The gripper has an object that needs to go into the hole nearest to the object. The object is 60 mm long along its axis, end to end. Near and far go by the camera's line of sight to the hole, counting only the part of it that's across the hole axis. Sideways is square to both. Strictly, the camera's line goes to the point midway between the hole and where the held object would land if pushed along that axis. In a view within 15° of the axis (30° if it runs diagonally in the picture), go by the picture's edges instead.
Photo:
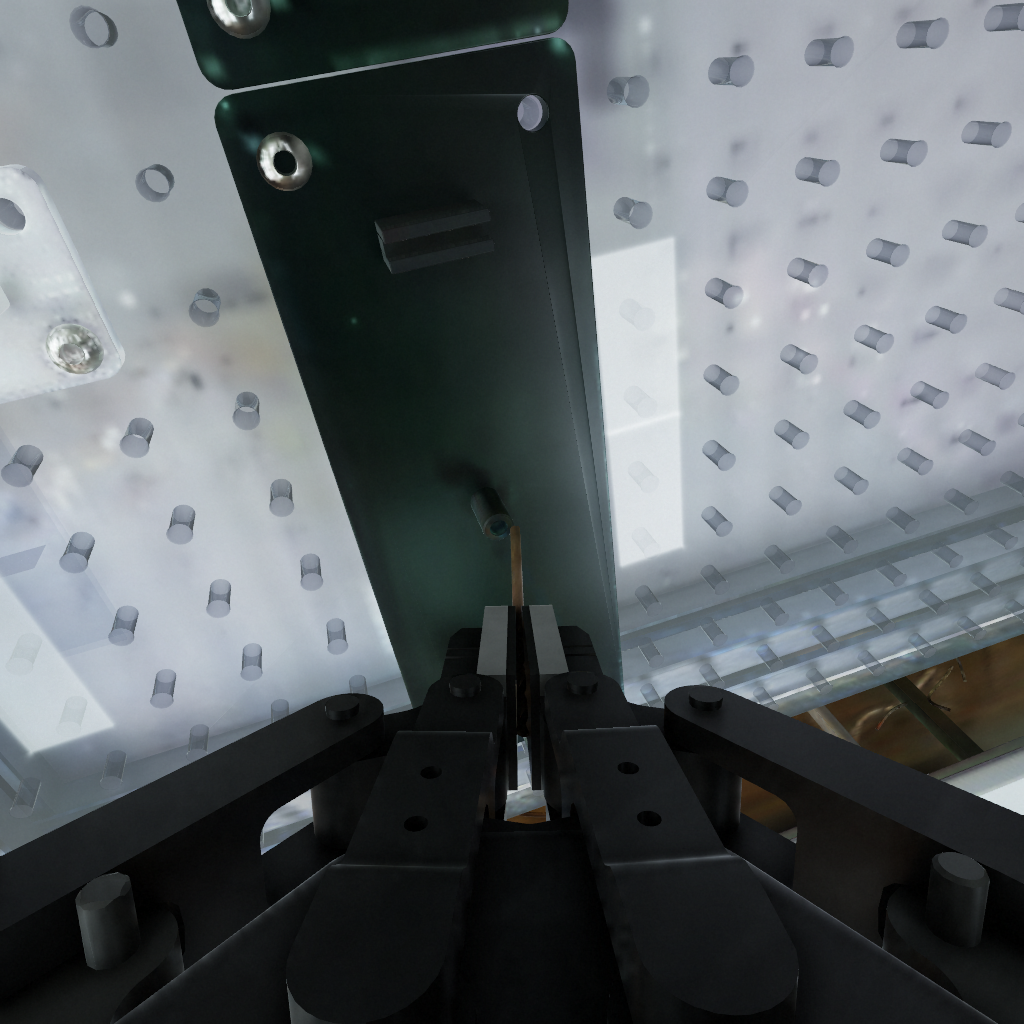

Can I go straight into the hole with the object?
No. Tilt the object's back end 16.2 degrees to the right, pivoting on its leading end. Move the object 3.6 mm to the left and 2.0 mm nearer to the camera. Then slide it straight in.
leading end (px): [515, 528]
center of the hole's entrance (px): [498, 528]
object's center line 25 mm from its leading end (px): [517, 600]
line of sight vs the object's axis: 39.8 degrees
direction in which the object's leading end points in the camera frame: [-0.02, -0.62, 0.78]
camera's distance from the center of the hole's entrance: 17.5 cm
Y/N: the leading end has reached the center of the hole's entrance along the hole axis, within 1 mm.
yes
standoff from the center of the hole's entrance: 0.7 mm
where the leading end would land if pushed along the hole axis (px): [514, 527]
